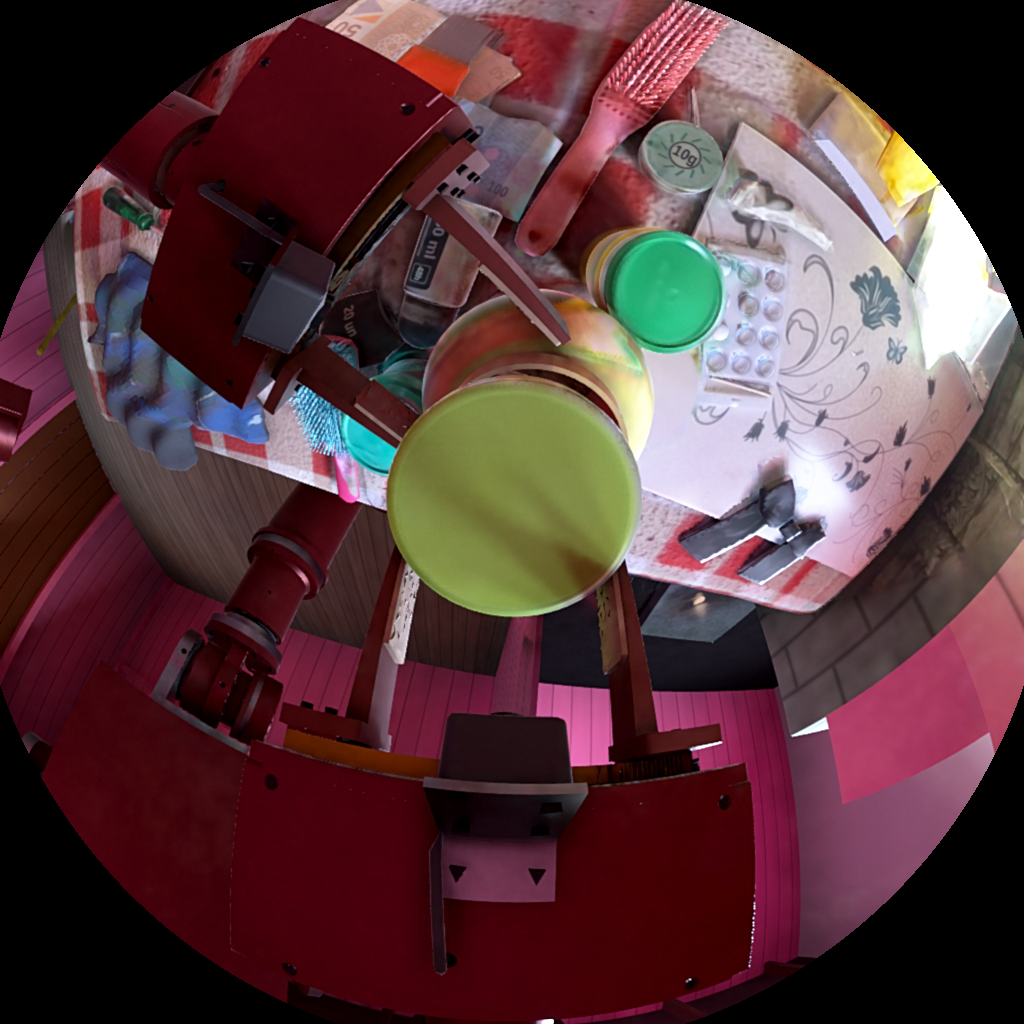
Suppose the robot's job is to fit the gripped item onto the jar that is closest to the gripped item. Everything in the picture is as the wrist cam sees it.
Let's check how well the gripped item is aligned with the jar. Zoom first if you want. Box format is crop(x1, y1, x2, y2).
crop(290, 240, 690, 640)
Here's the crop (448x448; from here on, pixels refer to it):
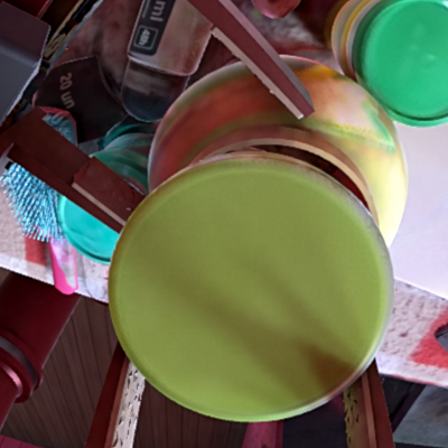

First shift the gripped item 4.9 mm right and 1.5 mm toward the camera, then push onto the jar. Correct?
No. Tilt the gripped item's back end 4 degrees left and 17 degrees away from the camera, pivoting on its leading end. Then make that move, and push it straight on.

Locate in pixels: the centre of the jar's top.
x=271, y=242

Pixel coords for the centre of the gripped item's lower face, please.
x=251, y=287

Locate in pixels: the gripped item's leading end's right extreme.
x=378, y=300

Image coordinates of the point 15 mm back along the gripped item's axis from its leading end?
x=251, y=307

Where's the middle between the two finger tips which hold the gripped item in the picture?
x=245, y=365

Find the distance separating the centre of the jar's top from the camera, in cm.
15.1 cm

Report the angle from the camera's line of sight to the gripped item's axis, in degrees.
22 degrees

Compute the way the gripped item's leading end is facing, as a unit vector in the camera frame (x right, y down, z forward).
[0.01, -0.41, 0.91]

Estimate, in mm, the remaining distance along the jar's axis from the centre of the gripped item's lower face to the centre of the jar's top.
25.0 mm

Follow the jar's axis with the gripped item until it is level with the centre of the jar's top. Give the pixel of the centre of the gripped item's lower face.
x=257, y=243

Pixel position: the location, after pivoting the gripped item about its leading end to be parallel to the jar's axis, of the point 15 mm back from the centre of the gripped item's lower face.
x=246, y=319

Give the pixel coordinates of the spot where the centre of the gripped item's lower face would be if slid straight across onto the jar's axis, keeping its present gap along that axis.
x=267, y=285
